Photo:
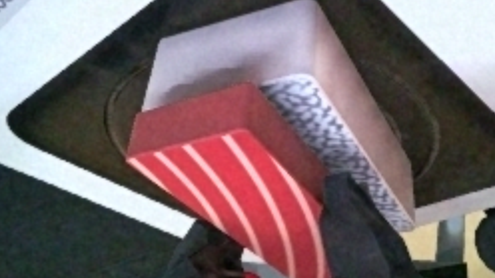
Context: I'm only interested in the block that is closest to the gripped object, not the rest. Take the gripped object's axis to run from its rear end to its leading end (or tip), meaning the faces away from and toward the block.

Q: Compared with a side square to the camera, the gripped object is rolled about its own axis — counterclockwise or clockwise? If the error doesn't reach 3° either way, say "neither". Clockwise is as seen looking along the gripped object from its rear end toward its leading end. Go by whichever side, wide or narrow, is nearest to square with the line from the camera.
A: Counterclockwise
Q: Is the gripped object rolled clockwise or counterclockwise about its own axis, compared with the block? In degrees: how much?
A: Counterclockwise, 1°
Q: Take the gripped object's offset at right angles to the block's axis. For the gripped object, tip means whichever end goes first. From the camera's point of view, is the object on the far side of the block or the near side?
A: The near side
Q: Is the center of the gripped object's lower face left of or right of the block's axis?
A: Left
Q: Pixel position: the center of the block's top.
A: (297, 181)
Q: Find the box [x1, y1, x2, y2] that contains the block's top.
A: [132, 70, 419, 247]
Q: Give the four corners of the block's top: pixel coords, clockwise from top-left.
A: (132, 115), (309, 70), (419, 231), (290, 247)
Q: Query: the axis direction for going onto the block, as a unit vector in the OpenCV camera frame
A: [0.06, -0.81, 0.58]
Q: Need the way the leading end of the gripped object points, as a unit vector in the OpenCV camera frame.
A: [0.05, -0.81, 0.59]
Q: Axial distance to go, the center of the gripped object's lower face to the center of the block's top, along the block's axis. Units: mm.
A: 3.2 mm
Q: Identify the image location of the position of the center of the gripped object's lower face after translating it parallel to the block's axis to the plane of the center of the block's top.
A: (287, 176)
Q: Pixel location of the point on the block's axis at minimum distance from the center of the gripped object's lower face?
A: (296, 194)
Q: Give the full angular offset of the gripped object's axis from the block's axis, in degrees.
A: 1°
